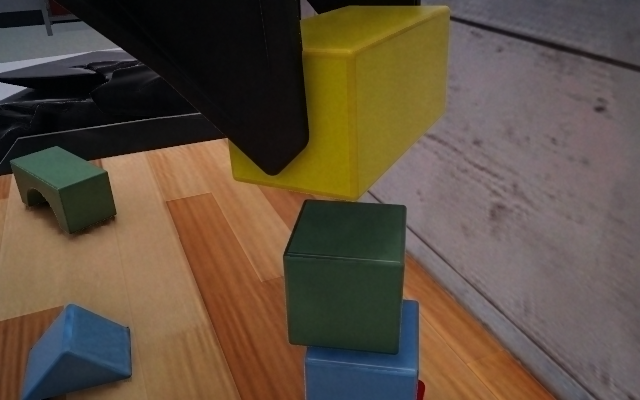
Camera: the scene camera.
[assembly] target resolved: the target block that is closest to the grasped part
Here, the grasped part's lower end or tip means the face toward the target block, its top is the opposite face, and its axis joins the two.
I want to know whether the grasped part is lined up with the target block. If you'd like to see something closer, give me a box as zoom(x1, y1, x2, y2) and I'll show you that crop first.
zoom(160, 0, 500, 340)
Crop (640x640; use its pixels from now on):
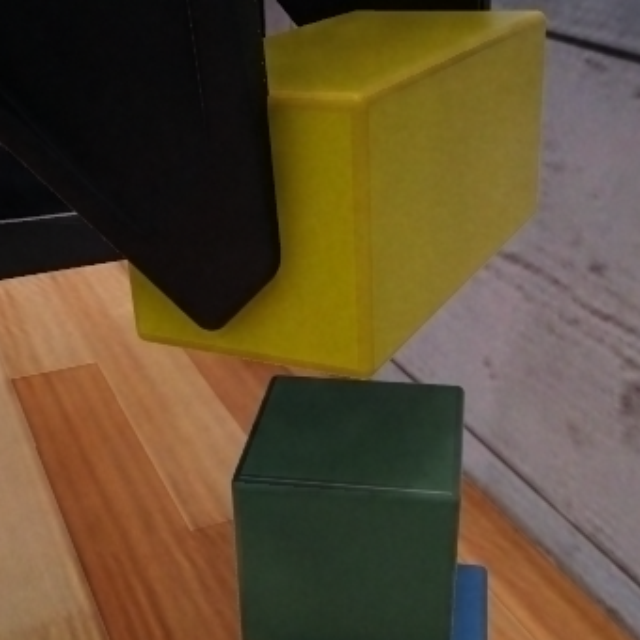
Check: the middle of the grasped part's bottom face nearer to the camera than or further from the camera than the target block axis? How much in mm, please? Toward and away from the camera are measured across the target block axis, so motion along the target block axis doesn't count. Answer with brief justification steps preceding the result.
Lower end at [362, 271], target block at [355, 427]
Gap along the axis ≈ 21.8 mm
Pushed straight on, it lands at [361, 417]
Its miss has a component of 9.9 px further from the camera
Scale that way ≈ 3.75 px/mm
Offset = 9.9 / 3.75 = 2.6 mm
Answer: Further, 2.6 mm
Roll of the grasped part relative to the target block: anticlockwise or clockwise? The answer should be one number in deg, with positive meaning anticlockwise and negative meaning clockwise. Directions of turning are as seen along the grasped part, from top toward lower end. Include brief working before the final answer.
Across its lower end, its midline runs from [265, 259] to [470, 284]
Matched to the target block, that would run from [253, 271] to [476, 272]
So it's rolled about 19° clockwise
Answer: -19
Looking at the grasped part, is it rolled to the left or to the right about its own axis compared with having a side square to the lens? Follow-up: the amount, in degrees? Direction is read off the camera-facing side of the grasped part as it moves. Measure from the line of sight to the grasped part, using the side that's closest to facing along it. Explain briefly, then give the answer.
Across its lower end, its midline runs from [265, 259] to [470, 284]
Square to the camera, that would run from [251, 275] to [475, 267]
So it's rolled about 25° to the left
Answer: Left, 25°
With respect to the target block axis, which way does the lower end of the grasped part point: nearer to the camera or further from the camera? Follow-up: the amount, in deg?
Nearer, 3°
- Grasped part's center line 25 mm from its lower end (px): [357, 71]
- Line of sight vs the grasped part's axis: 70°
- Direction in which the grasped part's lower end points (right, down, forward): [0.05, 0.90, 0.43]
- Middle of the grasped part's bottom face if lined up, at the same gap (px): [356, 279]
